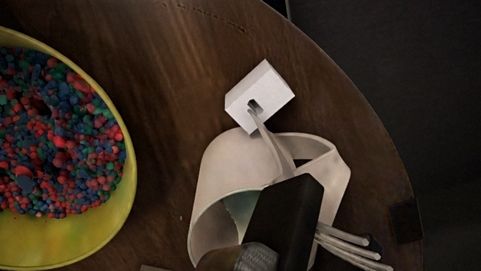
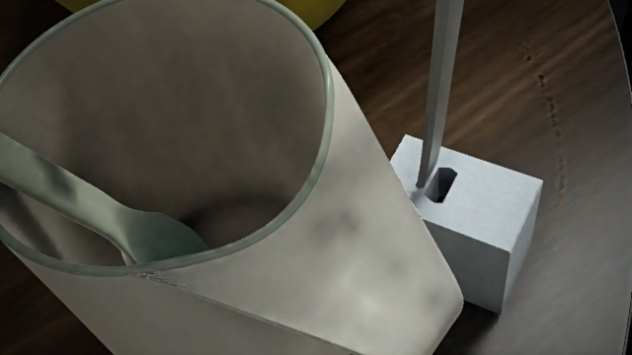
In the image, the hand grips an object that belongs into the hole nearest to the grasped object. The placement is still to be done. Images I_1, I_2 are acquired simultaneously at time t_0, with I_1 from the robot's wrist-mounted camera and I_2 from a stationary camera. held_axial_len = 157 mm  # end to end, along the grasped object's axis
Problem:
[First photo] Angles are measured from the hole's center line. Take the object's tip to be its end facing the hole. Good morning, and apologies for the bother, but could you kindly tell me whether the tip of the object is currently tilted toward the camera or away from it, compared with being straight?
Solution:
Away
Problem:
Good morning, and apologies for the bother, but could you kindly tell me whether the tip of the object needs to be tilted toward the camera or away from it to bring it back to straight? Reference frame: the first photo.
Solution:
Toward
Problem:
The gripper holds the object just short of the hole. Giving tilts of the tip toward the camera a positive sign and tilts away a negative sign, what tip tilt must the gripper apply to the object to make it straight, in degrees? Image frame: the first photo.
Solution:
+2°
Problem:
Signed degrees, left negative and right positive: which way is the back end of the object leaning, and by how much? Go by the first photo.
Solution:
+6°
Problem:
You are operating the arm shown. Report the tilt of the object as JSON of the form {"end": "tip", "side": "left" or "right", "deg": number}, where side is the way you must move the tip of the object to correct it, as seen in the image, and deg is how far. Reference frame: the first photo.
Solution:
{"end": "tip", "side": "right", "deg": 6}
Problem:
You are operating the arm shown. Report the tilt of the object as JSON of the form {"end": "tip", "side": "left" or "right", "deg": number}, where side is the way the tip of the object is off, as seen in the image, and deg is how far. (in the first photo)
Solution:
{"end": "tip", "side": "left", "deg": 6}
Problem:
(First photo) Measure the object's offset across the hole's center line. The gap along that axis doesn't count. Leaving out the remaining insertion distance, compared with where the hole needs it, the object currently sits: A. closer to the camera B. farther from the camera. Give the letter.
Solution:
B
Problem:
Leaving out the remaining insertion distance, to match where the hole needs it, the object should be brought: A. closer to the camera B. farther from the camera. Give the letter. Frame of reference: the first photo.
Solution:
A
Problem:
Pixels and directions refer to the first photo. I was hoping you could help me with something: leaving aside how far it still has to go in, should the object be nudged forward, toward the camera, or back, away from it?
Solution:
forward
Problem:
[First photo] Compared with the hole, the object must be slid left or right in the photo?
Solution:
Right
